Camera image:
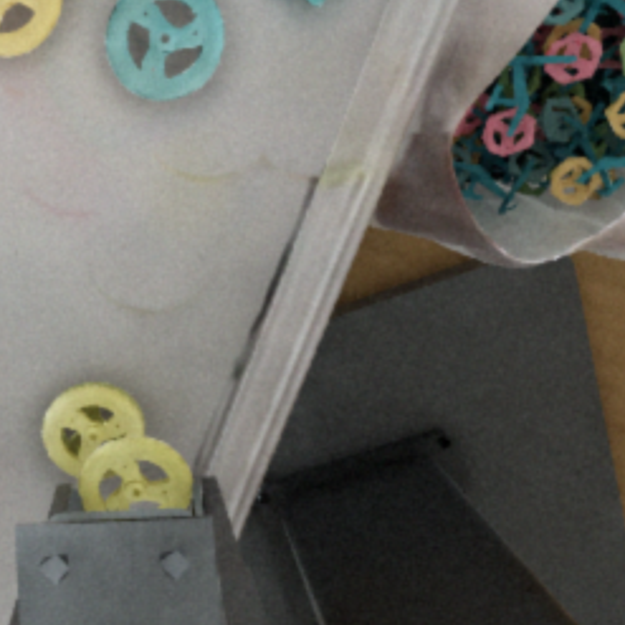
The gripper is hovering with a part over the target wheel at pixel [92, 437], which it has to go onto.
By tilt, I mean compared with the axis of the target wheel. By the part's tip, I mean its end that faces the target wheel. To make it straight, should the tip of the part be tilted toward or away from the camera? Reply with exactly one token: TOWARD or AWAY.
AWAY

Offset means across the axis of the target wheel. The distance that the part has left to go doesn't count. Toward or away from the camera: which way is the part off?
Away from the camera

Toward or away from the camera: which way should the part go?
Toward the camera

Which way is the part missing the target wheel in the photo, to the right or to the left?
It's missing it to the right.
